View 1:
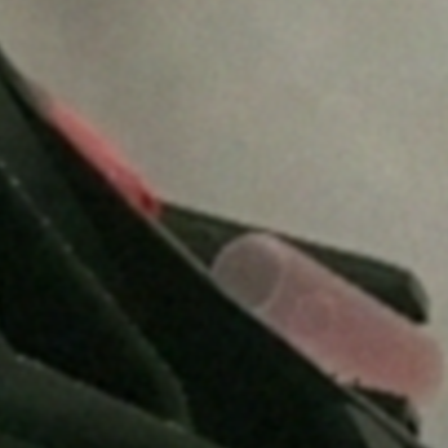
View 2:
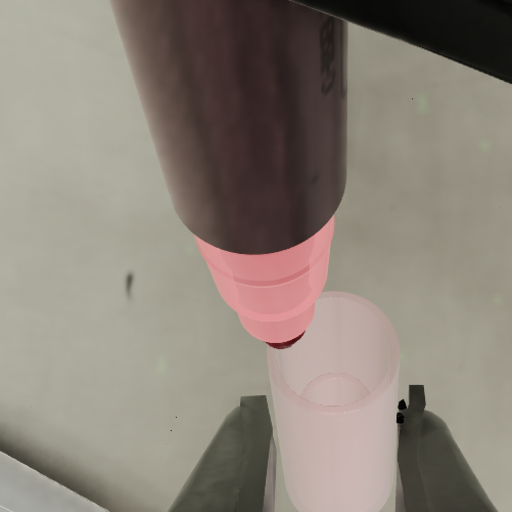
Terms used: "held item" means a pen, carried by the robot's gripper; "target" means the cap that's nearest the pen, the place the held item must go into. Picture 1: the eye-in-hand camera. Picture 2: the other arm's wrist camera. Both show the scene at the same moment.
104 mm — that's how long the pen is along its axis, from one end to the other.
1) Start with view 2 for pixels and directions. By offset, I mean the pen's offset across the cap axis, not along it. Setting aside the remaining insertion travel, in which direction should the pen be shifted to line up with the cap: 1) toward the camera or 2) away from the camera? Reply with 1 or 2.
2
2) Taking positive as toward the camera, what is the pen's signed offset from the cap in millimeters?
+4.2 mm
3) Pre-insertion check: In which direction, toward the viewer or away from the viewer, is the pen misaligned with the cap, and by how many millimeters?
Toward the viewer, 4.2 mm
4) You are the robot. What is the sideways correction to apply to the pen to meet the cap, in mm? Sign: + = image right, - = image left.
+4.1 mm
